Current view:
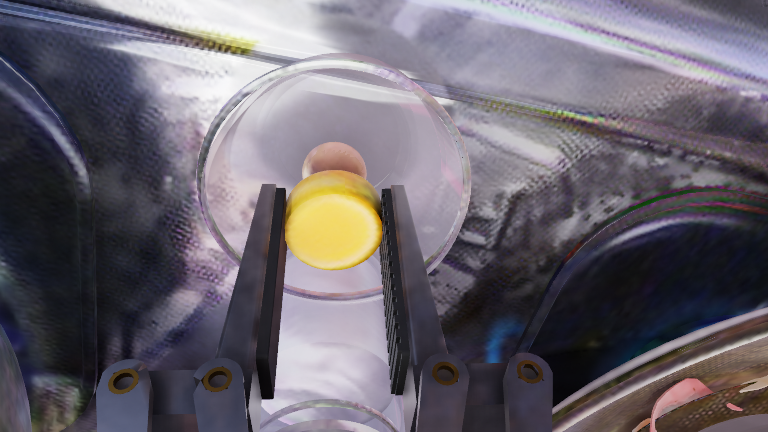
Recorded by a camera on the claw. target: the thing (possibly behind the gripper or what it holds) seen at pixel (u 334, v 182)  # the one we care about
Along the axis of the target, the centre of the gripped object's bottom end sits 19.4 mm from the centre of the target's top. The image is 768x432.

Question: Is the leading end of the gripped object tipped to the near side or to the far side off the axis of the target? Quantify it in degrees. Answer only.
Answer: 4 degrees to the near side
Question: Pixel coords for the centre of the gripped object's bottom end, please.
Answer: (334, 208)
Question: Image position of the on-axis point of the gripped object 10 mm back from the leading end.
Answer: (333, 226)
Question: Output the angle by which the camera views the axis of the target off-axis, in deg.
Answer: 28
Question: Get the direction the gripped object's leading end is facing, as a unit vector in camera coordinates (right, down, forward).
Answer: [-0.06, -0.58, 0.81]
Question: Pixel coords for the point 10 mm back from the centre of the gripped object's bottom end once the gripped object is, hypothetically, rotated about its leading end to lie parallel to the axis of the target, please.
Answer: (333, 224)
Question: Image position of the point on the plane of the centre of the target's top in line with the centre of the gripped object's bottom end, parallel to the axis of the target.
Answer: (334, 181)
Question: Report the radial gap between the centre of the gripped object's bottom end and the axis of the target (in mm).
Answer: 0
